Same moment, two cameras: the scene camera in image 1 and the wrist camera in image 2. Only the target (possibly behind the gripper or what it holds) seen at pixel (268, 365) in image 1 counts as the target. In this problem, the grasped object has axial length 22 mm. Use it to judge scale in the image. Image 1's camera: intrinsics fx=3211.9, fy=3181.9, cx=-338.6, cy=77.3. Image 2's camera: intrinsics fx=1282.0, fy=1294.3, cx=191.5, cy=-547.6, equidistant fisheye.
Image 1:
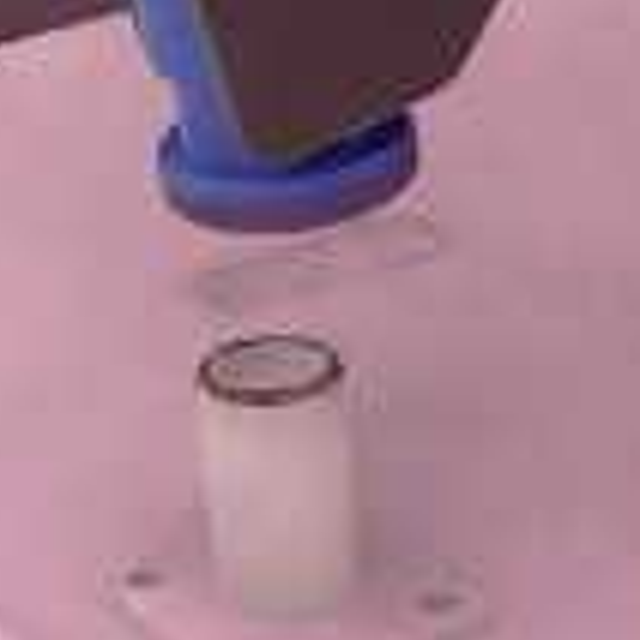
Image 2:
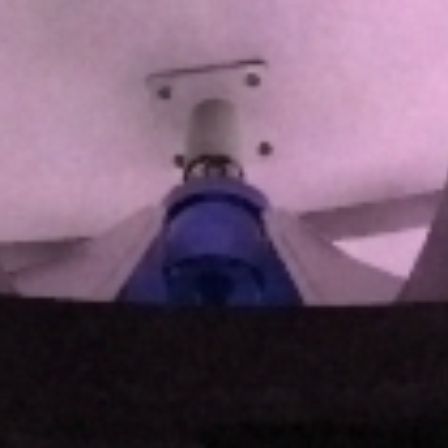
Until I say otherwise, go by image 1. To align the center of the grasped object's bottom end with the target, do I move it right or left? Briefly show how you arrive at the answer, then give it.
Leading end at [291, 184], target at [268, 365]
Gap along the axis ≈ 11.1 mm
Pushed straight on, it lands at [307, 358]
Its miss has a component of 39.6 px right
Scale that way ≈ 17.64 px/mm
Offset = 39.6 / 17.64 = 2.2 mm
Answer: left
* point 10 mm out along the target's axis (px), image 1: [253, 207]
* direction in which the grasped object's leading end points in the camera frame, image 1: [0.22, 0.91, 0.34]
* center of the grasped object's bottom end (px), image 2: [215, 215]
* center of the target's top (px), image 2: [214, 180]
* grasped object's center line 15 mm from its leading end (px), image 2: [212, 296]
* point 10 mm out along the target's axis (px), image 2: [213, 224]
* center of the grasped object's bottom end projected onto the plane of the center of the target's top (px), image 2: [216, 167]
